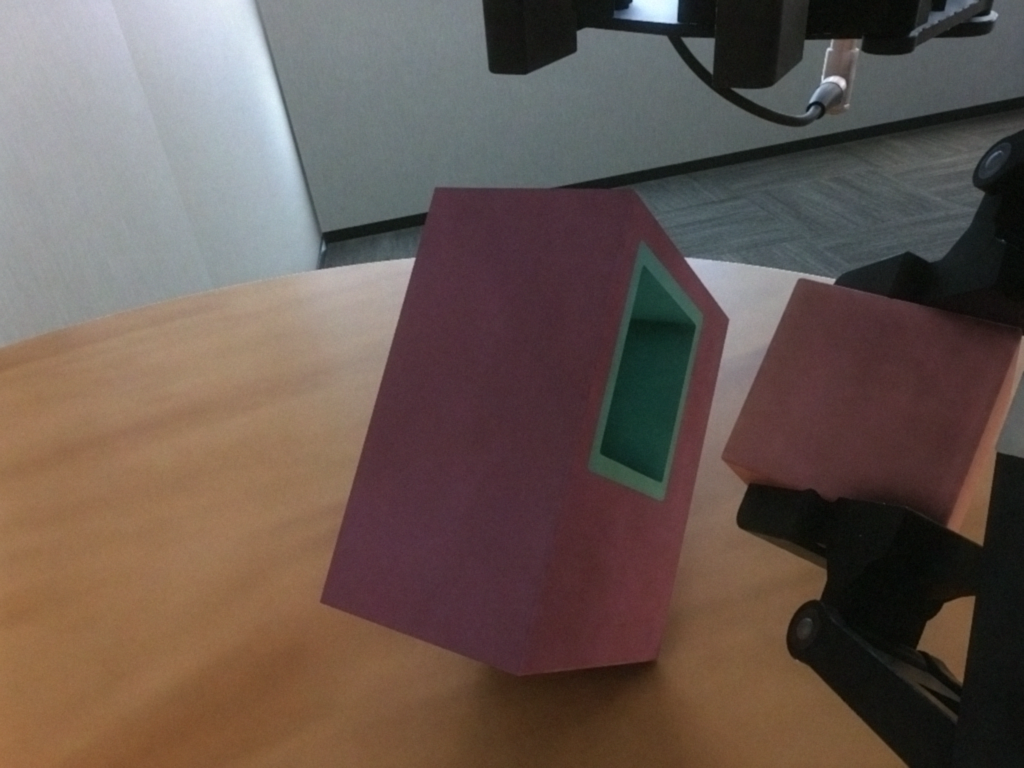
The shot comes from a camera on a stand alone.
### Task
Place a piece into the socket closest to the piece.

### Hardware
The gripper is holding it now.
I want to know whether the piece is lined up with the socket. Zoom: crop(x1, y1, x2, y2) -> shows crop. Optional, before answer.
crop(404, 80, 1024, 700)
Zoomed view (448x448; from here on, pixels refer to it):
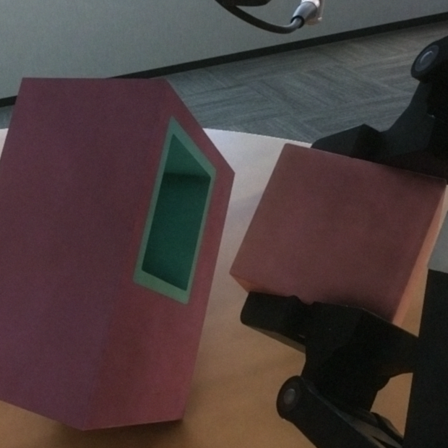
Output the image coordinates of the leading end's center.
(269, 229)
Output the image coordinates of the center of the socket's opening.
(180, 218)
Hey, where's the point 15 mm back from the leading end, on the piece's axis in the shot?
(338, 250)
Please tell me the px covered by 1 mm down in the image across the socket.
4.1
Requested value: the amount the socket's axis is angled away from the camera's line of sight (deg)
69
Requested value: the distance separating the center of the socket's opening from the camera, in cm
14.6 cm
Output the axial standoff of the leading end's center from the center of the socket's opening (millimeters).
22.0
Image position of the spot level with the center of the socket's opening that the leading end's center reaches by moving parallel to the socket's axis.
(177, 216)
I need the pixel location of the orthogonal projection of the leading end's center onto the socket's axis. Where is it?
(271, 231)
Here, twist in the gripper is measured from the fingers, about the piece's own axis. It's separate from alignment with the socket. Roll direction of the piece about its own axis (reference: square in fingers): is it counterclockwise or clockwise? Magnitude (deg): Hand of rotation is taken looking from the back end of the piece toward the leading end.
0°
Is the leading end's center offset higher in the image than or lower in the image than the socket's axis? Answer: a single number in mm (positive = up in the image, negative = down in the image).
0.4
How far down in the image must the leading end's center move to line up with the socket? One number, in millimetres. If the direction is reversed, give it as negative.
0.4
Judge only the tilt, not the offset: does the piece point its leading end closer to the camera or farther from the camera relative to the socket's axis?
farther
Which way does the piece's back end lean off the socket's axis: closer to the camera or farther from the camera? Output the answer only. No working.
closer
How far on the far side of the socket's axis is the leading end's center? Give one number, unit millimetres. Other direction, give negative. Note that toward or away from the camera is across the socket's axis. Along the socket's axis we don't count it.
-1.8
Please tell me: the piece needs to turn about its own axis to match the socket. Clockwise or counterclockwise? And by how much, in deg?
4° counterclockwise
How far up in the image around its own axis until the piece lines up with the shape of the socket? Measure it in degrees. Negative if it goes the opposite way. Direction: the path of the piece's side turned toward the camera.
-4
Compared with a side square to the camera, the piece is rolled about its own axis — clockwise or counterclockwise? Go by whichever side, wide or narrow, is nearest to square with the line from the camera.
clockwise
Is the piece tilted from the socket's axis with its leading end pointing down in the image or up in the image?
up
